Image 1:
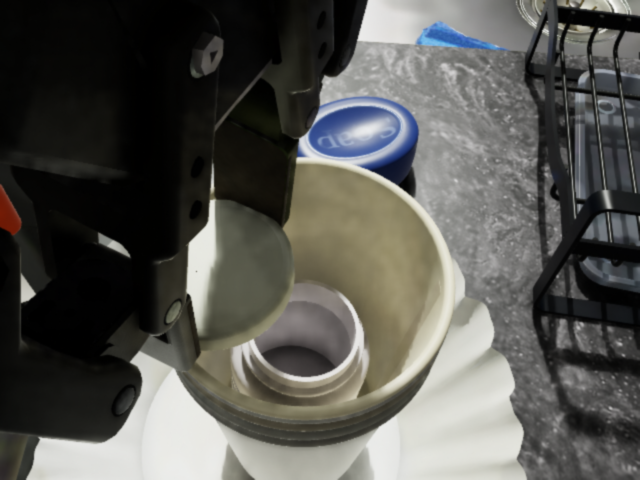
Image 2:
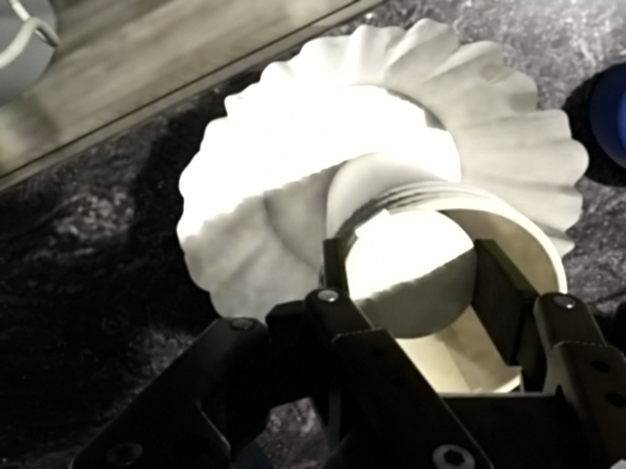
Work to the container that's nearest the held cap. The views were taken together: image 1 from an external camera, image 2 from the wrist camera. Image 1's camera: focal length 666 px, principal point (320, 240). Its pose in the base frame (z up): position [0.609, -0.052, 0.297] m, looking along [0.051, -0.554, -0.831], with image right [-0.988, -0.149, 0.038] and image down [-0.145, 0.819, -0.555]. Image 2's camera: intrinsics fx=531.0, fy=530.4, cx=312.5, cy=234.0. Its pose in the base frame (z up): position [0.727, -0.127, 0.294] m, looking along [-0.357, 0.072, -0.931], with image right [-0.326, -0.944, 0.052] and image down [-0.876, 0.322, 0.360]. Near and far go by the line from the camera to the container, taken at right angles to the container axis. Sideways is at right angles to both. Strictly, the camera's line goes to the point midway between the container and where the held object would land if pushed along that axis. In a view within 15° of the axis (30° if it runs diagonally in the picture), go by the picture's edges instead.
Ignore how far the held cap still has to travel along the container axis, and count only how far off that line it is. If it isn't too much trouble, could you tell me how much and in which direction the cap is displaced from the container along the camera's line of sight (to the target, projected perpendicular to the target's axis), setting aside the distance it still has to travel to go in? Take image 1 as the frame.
2.4 mm toward the camera
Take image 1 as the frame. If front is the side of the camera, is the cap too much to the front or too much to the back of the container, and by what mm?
Too much to the front, 2.4 mm.
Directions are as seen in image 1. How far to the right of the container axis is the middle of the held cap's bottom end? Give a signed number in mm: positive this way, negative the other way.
-25.2
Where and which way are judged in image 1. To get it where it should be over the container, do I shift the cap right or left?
right
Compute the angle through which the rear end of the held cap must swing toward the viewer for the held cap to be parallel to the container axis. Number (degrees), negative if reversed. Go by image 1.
0.0
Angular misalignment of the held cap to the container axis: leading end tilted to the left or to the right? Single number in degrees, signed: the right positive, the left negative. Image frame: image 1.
3.2
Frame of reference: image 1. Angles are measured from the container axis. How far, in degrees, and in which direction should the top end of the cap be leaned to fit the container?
3.2° to the right
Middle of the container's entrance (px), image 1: (306, 270)
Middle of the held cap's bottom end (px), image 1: (215, 278)
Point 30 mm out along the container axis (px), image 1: (309, 207)
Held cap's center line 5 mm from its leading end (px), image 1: (212, 268)
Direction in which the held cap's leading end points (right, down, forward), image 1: [0.02, 0.55, 0.83]
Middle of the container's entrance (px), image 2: (446, 316)
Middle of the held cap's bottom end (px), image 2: (406, 270)
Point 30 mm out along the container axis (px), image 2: (475, 367)
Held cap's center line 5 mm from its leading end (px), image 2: (409, 276)
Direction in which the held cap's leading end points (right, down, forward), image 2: [-0.02, -0.32, 0.95]
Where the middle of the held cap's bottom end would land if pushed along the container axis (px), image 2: (404, 266)
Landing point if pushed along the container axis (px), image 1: (216, 284)
